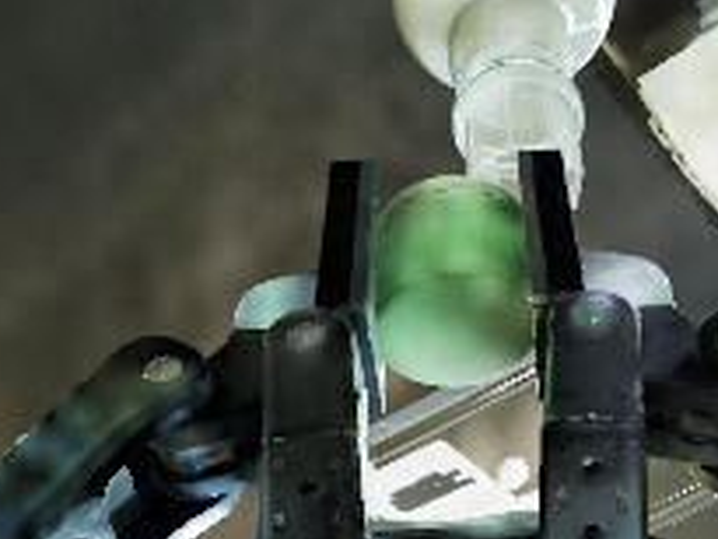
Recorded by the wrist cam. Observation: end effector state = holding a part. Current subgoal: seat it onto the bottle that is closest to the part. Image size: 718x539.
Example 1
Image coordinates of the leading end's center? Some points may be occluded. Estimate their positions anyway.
(452, 235)
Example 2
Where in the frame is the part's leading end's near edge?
(447, 175)
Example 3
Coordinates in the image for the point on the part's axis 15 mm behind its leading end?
(453, 298)
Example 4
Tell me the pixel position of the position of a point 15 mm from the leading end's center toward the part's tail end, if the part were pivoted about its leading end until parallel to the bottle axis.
(453, 298)
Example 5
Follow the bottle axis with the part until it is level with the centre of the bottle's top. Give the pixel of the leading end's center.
(451, 175)
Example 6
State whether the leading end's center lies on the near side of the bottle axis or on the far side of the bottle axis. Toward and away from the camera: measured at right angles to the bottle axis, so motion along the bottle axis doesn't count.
near side
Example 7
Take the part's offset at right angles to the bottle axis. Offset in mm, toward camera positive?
4 mm
